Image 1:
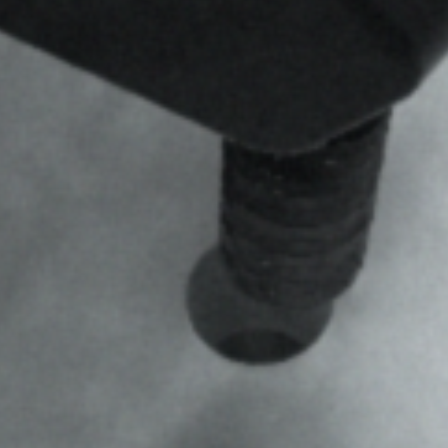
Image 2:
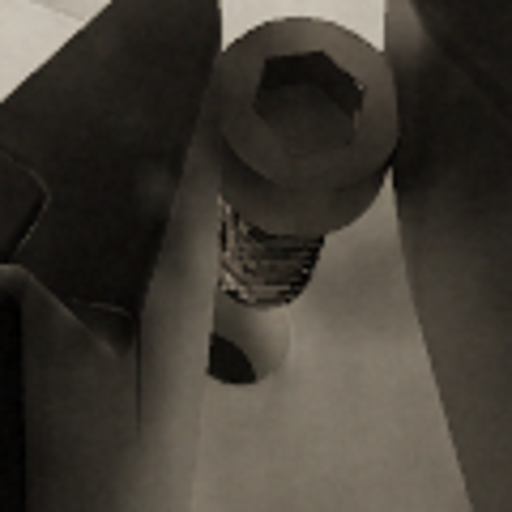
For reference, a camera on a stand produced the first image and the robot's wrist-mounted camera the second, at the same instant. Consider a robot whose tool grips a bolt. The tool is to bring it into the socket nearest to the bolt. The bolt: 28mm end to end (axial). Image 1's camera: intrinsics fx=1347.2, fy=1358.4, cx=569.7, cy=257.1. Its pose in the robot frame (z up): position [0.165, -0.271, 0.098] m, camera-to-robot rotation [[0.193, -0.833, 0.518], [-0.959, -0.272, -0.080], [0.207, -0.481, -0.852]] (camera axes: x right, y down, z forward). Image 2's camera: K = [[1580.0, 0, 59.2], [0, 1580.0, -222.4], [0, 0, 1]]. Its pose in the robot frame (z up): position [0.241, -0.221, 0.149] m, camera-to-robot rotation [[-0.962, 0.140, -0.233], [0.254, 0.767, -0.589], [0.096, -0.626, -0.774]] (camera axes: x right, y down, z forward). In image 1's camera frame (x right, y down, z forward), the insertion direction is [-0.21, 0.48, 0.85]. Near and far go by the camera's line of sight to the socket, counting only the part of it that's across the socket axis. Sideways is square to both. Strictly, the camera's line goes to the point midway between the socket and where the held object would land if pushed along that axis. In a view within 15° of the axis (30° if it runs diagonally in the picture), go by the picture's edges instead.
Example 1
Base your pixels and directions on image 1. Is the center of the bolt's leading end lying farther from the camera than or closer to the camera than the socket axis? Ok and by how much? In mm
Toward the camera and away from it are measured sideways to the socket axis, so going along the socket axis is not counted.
2 mm closer
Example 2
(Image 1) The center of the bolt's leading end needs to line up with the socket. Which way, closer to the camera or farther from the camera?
Farther
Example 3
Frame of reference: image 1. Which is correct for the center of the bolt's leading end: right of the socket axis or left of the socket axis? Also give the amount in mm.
2 mm right
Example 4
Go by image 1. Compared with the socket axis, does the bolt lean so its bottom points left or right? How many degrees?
1° left
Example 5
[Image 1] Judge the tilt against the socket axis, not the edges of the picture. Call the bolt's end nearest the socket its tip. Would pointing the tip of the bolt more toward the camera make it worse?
Yes
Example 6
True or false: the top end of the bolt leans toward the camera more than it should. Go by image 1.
False
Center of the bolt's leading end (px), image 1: (292,251)
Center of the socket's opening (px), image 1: (260,296)
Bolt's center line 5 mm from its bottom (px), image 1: (298,199)
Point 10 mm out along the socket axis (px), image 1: (262,215)
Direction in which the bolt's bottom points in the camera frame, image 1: [-0.22, 0.56, 0.80]
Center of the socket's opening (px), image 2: (236,327)
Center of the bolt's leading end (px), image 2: (260,258)
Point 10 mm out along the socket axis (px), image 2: (259,282)
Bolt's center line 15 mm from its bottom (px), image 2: (283,181)
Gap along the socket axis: 9 mm
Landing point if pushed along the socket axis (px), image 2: (240,300)
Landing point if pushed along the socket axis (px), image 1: (288,321)
